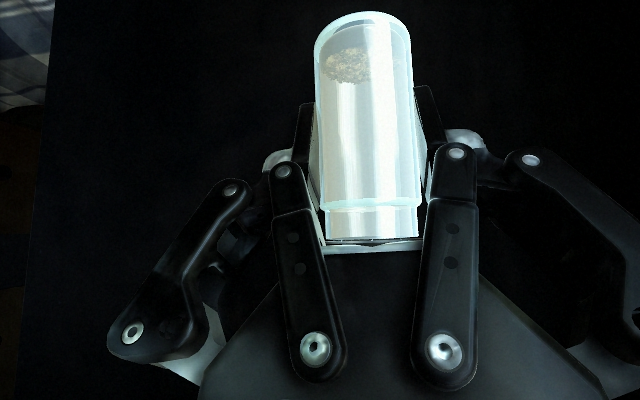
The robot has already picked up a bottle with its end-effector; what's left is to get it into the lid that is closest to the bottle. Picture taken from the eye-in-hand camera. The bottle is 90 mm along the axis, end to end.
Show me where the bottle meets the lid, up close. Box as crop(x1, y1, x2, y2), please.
crop(270, 10, 540, 280)
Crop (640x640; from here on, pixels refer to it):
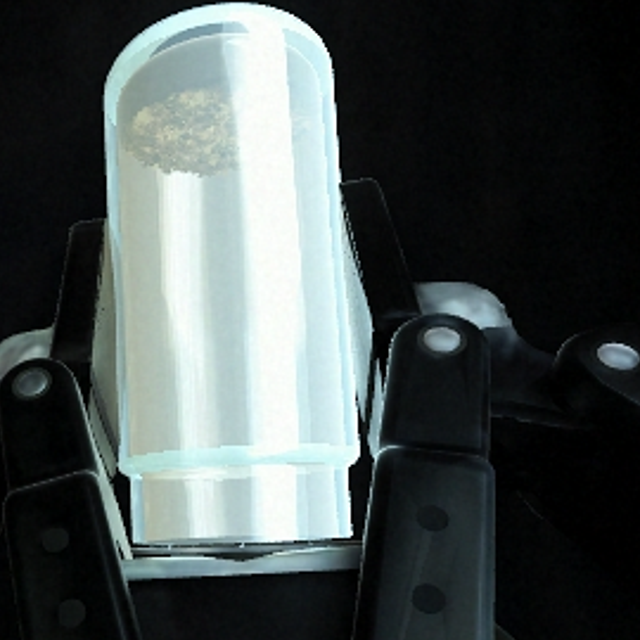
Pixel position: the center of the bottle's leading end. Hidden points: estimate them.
(239,539)
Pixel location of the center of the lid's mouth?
(250,545)
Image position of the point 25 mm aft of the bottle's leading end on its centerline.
(231,401)
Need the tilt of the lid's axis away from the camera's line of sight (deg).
89.0
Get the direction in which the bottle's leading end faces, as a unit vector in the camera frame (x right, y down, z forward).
[0.04, 0.99, -0.09]
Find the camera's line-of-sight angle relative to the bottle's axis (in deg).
87.7
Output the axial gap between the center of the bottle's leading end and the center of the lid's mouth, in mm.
1.1
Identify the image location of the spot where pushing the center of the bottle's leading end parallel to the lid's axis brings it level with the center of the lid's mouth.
(239,545)
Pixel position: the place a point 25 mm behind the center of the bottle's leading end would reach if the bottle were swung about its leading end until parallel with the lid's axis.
(231,402)
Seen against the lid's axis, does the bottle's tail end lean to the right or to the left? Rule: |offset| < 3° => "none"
none
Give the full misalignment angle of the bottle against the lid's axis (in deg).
1.7
